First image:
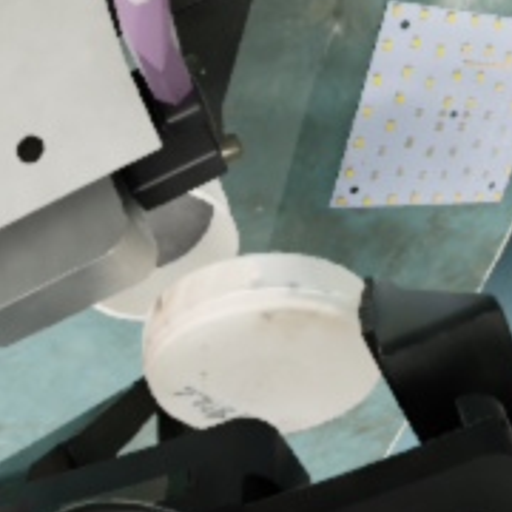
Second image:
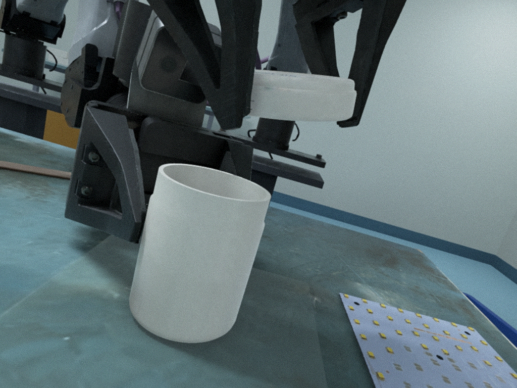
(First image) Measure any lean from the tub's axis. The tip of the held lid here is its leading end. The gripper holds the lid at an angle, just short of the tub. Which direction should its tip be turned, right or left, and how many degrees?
Left, 13 degrees
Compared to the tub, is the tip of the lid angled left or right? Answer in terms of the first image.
Right.
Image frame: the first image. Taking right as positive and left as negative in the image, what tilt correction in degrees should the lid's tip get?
-13°
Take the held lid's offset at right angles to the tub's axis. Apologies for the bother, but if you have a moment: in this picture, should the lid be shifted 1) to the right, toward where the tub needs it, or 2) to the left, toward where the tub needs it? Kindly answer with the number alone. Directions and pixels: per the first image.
2
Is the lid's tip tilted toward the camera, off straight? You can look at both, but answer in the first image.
Yes.
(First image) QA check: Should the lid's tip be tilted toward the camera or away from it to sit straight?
The tip should be tilted 3° away from the camera.
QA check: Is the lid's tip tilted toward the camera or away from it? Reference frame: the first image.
The tip is tilted 3° toward the camera.
